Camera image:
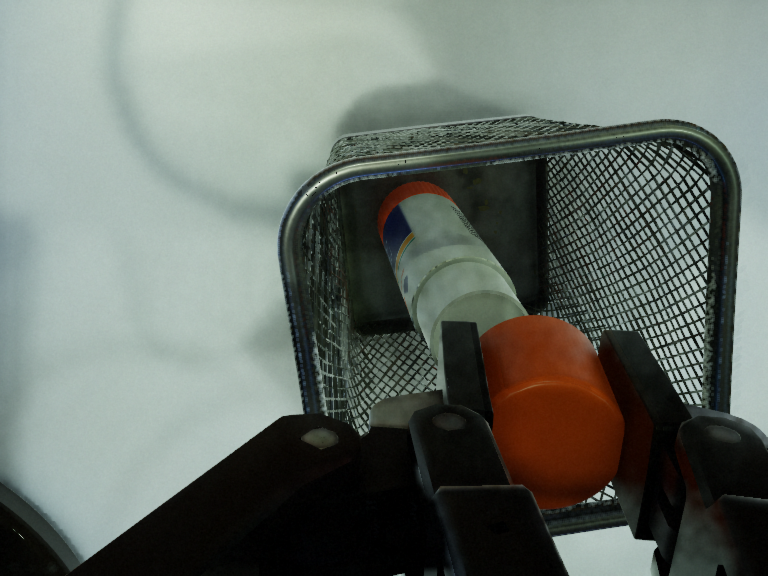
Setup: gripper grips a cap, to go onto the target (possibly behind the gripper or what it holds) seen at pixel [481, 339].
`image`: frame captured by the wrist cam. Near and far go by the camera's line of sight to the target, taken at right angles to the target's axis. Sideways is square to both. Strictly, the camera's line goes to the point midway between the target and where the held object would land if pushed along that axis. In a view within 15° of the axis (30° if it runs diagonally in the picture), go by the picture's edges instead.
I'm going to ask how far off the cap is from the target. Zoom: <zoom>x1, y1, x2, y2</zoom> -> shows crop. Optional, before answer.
<zoom>340, 160, 680, 500</zoom>
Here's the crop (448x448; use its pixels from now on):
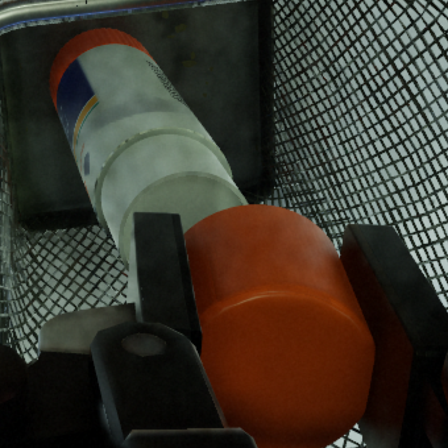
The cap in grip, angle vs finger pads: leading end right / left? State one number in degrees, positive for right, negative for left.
0
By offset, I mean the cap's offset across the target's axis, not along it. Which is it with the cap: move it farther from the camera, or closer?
Move it farther from the camera, 0.9 mm.
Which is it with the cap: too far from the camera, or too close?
Too close to the camera, 0.9 mm.
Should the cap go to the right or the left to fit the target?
It should go to the left.
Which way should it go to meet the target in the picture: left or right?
Left
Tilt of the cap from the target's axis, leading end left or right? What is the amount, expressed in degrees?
8 degrees right
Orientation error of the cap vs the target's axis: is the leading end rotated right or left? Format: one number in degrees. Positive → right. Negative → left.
8
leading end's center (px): (251, 286)
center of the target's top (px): (186, 235)
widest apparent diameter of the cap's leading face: 184 px
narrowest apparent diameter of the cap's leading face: 158 px
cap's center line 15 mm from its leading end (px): (265, 338)
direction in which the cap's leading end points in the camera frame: [0.03, -0.39, 0.92]
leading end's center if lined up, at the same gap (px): (224, 306)
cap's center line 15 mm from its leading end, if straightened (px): (280, 334)
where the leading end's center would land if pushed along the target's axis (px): (209, 217)
